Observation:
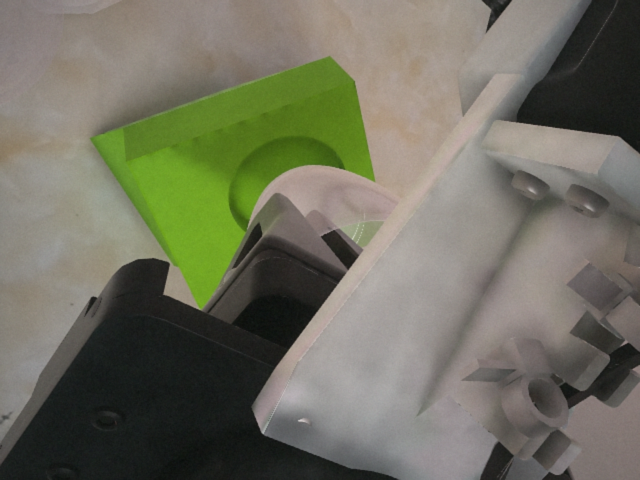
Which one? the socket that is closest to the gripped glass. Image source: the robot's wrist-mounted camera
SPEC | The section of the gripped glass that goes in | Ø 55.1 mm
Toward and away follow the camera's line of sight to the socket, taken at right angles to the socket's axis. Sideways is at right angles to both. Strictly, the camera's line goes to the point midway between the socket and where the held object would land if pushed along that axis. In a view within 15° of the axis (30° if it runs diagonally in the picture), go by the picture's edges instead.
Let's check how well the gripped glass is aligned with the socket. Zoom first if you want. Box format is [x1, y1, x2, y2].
[180, 60, 420, 300]
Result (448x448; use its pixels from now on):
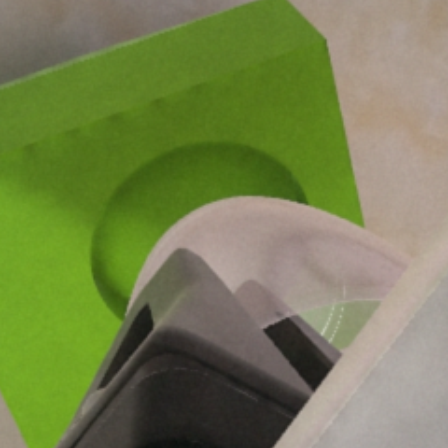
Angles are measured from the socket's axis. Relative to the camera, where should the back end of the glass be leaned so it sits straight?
Away from the camera
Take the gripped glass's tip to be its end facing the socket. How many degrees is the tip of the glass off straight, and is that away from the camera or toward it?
9°, away from the camera
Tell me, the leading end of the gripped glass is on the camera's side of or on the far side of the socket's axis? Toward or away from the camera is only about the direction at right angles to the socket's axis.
camera's side
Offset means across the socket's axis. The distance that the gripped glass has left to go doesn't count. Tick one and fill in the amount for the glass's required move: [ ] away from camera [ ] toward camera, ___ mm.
Away from camera, 4.0 mm
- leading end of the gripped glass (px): (240, 295)
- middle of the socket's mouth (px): (203, 247)
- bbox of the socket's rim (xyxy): [90, 141, 311, 341]
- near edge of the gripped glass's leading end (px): (194, 207)
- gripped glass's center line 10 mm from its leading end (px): (250, 313)
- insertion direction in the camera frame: [-0.29, -0.55, 0.79]
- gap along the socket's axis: 31.0 mm
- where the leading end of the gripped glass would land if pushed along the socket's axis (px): (206, 230)
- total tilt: 9°
